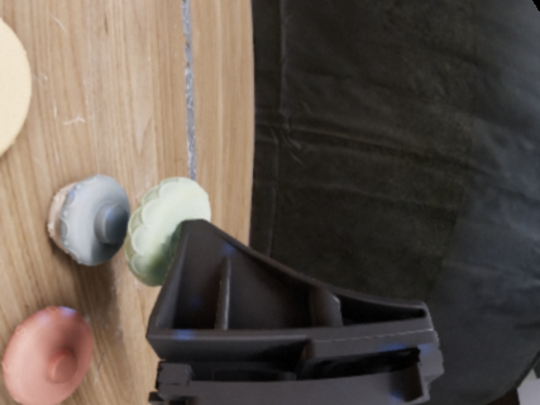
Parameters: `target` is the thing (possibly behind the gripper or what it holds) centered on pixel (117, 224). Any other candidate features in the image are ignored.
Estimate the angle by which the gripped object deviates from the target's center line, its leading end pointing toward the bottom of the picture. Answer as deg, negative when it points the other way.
-10
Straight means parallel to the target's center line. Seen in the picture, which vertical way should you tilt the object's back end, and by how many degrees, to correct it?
Up, 10°
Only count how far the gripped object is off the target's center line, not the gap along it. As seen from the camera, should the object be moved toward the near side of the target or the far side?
near
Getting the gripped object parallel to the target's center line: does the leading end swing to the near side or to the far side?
near side
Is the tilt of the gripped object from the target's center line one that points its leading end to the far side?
yes
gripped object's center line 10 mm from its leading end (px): [173, 234]
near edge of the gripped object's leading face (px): [126, 220]
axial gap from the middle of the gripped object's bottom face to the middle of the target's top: 29.6 mm
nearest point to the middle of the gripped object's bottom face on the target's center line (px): [155, 232]
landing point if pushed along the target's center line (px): [123, 221]
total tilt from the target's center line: 11°
